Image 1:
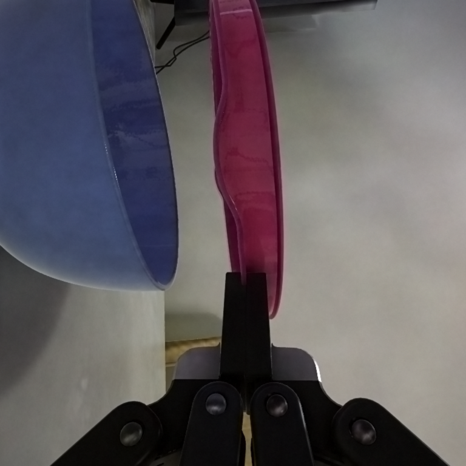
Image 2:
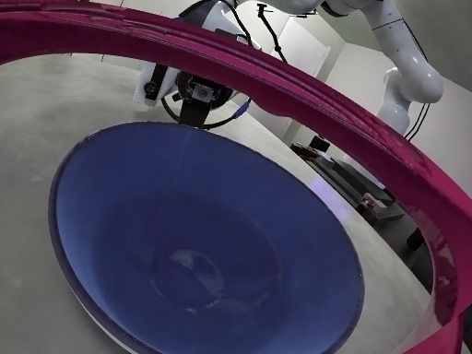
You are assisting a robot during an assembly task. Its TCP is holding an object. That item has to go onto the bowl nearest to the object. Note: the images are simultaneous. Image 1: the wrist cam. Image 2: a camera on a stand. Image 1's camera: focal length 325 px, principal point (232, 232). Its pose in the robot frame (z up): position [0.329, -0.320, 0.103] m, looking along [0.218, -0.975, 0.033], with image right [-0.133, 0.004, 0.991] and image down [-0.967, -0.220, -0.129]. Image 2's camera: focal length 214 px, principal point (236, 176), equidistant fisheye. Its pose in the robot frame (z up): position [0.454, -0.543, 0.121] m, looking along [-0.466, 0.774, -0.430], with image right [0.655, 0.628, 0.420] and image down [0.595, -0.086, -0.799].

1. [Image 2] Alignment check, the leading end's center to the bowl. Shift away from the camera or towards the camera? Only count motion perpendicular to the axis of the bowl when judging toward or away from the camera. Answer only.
Away
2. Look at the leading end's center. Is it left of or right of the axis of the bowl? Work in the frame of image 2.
Left
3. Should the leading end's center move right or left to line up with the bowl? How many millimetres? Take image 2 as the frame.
20.2 mm right
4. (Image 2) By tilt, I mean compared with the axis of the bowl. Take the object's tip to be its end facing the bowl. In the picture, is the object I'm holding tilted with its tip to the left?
No
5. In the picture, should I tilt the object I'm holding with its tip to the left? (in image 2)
Yes
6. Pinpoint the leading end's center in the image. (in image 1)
(213, 172)
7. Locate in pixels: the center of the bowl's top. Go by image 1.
(152, 142)
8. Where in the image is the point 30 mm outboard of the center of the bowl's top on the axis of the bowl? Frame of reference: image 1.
(211, 135)
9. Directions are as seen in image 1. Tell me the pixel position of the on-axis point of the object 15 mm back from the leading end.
(240, 170)
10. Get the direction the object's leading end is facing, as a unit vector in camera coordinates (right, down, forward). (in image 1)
[-0.99, 0.10, -0.04]
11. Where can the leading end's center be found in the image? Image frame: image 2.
(217, 118)
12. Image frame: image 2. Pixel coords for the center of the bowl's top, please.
(236, 194)
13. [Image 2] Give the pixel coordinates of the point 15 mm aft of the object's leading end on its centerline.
(233, 80)
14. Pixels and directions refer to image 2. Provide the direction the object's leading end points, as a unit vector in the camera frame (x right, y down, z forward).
[-0.40, 0.81, 0.43]
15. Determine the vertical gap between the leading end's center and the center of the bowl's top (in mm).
28.8
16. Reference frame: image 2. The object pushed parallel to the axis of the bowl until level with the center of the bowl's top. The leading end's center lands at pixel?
(191, 179)
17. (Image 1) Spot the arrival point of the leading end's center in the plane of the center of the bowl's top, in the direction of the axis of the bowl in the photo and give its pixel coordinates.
(161, 179)
